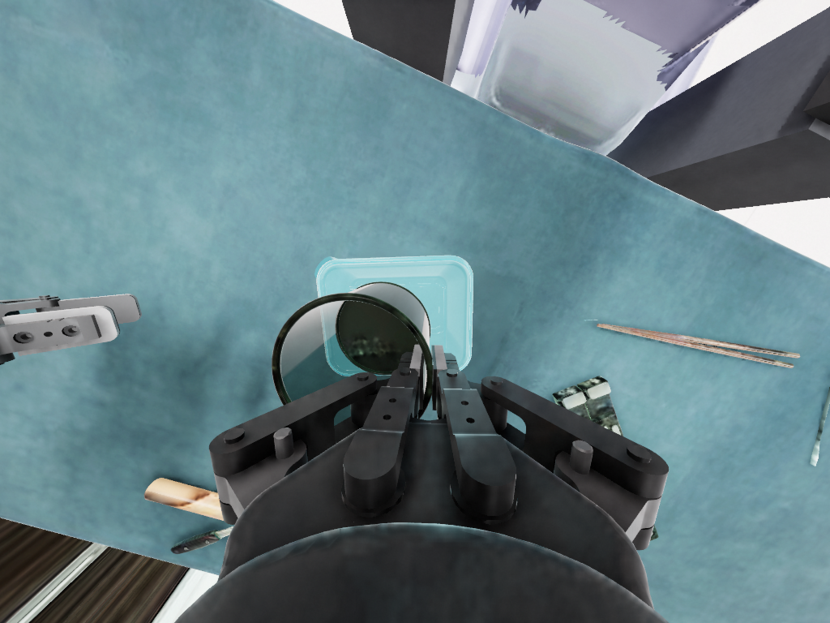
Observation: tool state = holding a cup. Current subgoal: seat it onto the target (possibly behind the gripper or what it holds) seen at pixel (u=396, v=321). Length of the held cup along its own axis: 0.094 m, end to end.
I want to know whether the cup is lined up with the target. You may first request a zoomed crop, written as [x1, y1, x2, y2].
[280, 260, 480, 460]
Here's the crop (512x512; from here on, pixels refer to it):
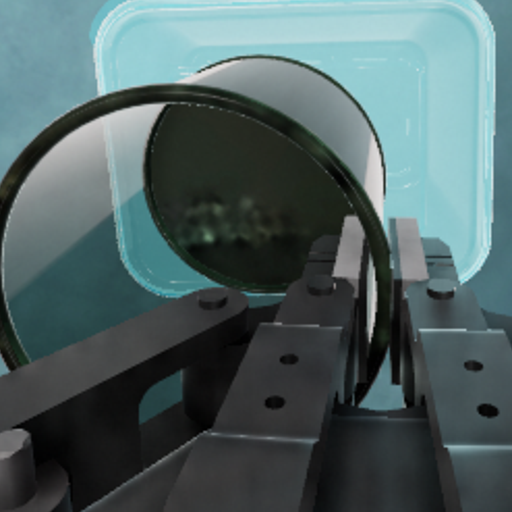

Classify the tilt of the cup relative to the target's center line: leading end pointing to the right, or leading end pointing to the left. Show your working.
Leading end at (264, 176)
50 mm back along its center line: (230, 225)
If it were straight, that would be at (241, 233)
The difference has a component of 12.8 px to the left
At about 3.66 px/mm, that's 12.8 / 3.66 = 3.5 mm
Its back end leans asin(3.5 / 50) = 4° that way, so its leading end points to the right
Answer: Right

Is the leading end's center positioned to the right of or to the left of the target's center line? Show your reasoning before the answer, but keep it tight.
Leading end at (264, 176), target at (299, 155)
Gap along the axis ≈ 12.3 mm
Pushed straight on, it lands at (268, 166)
Its miss has a component of 26.3 px to the left
Scale that way ≈ 2.73 px/mm
Offset = 26.3 / 2.73 = 9.6 mm
Answer: Left

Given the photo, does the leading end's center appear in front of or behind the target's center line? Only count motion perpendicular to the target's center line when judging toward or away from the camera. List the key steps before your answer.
Leading end at (264, 176), target at (299, 155)
Gap along the axis ≈ 12.3 mm
Pushed straight on, it lands at (268, 166)
Its miss has a component of 19.9 px away from the viewer
Scale that way ≈ 2.61 px/mm
Offset = 19.9 / 2.61 = 7.6 mm
Answer: Behind
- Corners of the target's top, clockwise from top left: (166, 69), (423, 61), (424, 236), (184, 243)
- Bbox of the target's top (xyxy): [166, 61, 424, 243]
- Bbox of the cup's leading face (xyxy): [145, 54, 385, 289]
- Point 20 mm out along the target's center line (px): (295, 172)
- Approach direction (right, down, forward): [0.01, -0.25, 0.97]
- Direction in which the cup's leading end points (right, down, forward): [0.06, -0.20, 0.98]
